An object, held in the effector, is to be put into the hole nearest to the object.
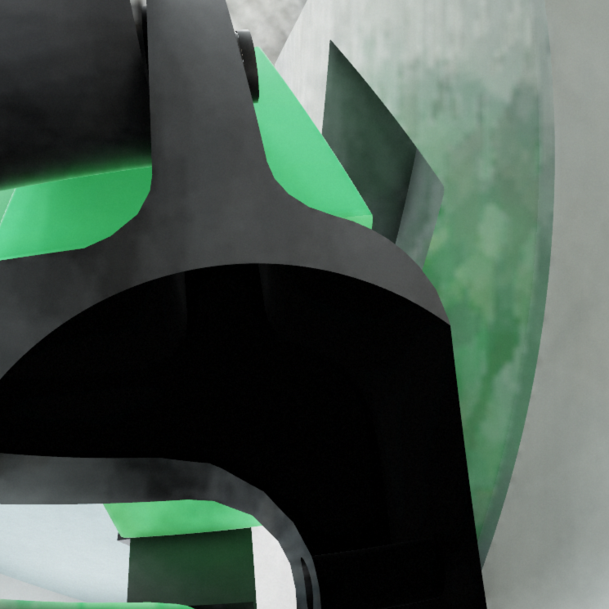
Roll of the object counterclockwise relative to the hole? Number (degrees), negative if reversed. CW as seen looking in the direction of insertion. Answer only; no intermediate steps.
-1
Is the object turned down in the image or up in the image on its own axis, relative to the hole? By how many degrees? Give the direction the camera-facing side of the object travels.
Down, 1°
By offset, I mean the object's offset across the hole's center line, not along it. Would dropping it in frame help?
No
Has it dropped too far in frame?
Yes
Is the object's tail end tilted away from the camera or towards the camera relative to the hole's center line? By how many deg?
Towards, 1°
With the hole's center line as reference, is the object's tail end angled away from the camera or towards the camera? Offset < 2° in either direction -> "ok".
ok
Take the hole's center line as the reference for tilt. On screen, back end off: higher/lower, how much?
Lower, 8°
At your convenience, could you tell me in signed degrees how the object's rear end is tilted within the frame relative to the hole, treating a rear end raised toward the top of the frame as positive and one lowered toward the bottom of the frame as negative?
-8°
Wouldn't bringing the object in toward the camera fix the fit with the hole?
No
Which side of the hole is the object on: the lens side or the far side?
the lens side
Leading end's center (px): (301, 274)
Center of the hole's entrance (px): (342, 261)
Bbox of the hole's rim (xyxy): [301, 38, 445, 507]
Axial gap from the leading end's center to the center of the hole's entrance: 8.5 mm
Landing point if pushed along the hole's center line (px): (348, 275)
